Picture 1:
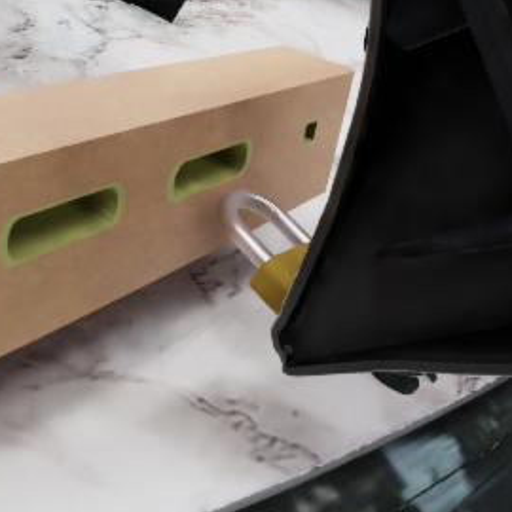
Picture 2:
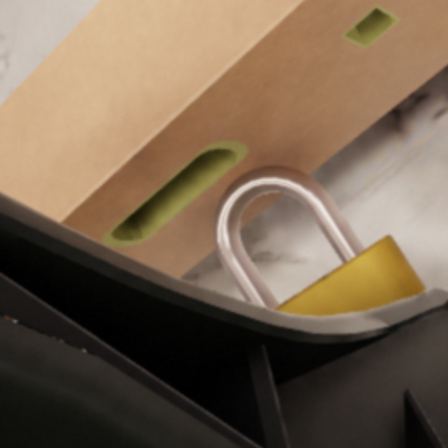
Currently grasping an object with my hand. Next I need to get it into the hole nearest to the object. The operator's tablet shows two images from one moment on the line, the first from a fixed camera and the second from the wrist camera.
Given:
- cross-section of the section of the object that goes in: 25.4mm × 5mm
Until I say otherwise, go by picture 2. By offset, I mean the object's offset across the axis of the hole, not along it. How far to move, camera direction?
2.4 mm toward the camera.

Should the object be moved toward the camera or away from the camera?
toward the camera

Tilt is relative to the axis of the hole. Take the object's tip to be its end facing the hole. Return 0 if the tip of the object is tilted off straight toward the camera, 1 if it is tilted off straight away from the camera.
0

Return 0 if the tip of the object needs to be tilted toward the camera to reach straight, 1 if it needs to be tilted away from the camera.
1

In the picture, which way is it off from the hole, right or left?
right

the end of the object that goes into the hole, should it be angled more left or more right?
right

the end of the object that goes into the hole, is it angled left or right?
left

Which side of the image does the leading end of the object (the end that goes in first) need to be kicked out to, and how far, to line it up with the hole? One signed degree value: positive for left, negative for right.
-9°
